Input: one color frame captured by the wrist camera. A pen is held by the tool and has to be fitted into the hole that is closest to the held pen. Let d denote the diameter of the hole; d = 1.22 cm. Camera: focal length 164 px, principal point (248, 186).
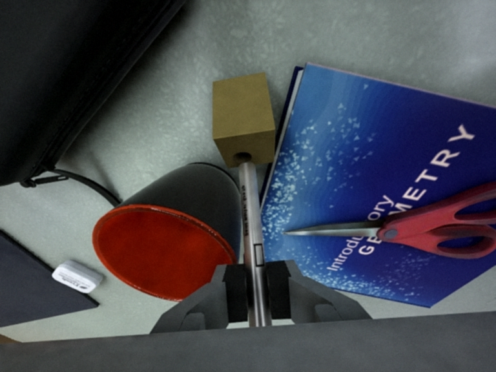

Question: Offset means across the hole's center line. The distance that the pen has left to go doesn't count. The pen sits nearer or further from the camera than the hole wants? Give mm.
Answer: Further, 5.4 mm.
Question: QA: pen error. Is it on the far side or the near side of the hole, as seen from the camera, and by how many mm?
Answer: Far side, 5.4 mm
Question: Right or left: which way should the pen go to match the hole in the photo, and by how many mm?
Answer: Left, 2.6 mm
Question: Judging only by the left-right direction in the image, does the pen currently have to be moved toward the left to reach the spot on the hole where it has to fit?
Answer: Yes
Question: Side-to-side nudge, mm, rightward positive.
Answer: -2.6 mm
